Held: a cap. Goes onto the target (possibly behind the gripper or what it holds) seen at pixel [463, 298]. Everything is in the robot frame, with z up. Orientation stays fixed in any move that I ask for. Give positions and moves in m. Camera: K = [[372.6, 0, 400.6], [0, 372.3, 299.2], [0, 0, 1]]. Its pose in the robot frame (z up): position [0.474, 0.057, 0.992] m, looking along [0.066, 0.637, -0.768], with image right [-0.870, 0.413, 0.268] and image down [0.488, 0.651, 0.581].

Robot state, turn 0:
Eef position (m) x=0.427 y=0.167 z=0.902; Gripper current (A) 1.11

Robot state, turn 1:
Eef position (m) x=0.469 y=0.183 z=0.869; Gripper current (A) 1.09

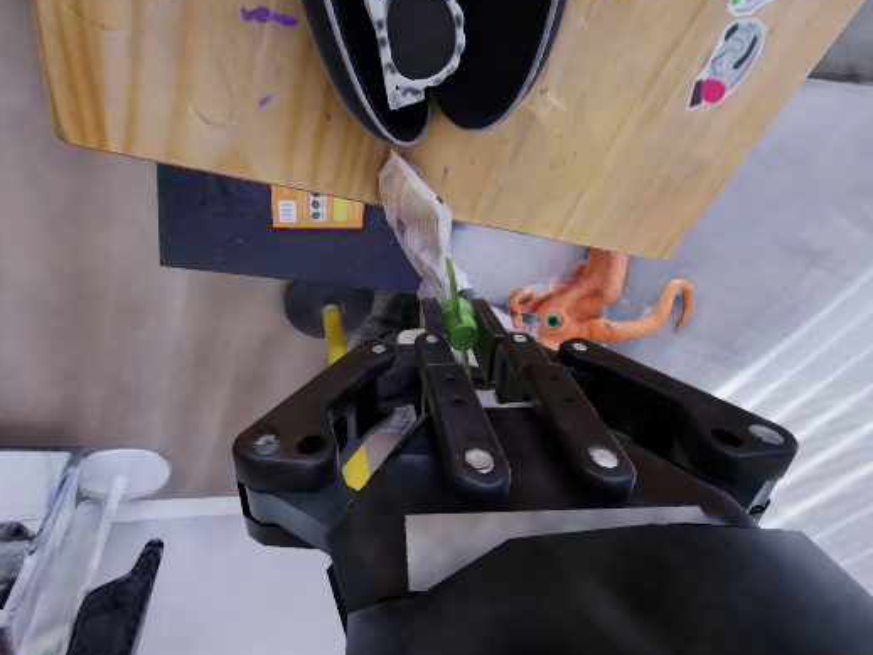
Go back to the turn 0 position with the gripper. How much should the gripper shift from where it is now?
x=-0.042 y=-0.016 z=0.033
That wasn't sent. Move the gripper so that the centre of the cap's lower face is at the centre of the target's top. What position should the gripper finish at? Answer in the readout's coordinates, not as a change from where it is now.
x=0.460 y=0.185 z=0.861
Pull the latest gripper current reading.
1.09 A
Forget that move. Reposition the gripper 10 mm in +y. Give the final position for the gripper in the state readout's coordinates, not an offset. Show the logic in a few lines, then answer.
Now at x=0.469 y=0.183 z=0.869
Move by x=0.000 y=0.010 z=0.000
x: 0.469 + 0.000 = 0.469
y: 0.183 + 0.010 = 0.193
z: 0.869 + 0.000 = 0.869
Final answer: x=0.469 y=0.193 z=0.869
